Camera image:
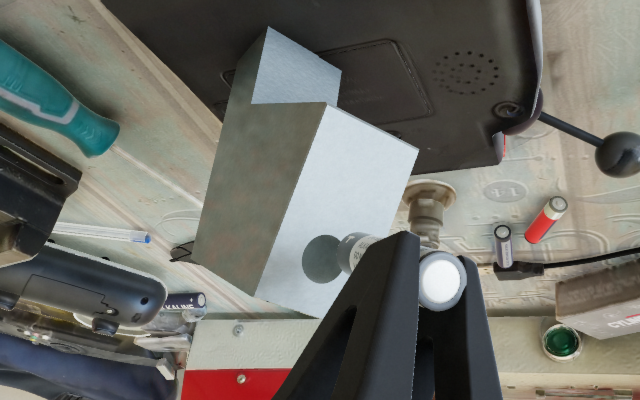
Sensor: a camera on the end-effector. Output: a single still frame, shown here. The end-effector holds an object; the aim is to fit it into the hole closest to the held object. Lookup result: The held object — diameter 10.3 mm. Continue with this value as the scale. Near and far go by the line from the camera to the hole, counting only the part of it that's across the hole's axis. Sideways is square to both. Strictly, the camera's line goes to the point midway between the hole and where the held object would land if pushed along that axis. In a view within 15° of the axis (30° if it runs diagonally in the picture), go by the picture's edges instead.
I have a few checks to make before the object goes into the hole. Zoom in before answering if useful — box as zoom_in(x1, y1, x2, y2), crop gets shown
zoom_in(220, 140, 380, 300)
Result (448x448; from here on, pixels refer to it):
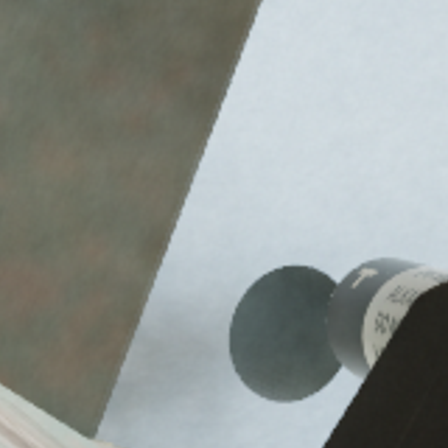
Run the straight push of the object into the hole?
Not yet. Tilt the object's back end 13° farther from the camera, pivoting on its leading end. Move the object 3.9 mm down in the image and 2.3 mm farther from the camera. Then guide it straight in.
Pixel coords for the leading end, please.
(378, 317)
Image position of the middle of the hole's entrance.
(291, 333)
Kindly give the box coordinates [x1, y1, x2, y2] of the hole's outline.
[229, 264, 352, 402]
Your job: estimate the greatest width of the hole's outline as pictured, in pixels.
140
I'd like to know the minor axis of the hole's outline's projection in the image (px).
120
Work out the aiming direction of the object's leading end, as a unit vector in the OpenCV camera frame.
[-0.28, -0.03, 0.96]
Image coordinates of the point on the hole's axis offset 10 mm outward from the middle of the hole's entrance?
(346, 355)
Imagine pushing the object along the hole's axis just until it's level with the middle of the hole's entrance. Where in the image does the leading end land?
(286, 285)
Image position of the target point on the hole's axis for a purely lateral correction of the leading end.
(384, 370)
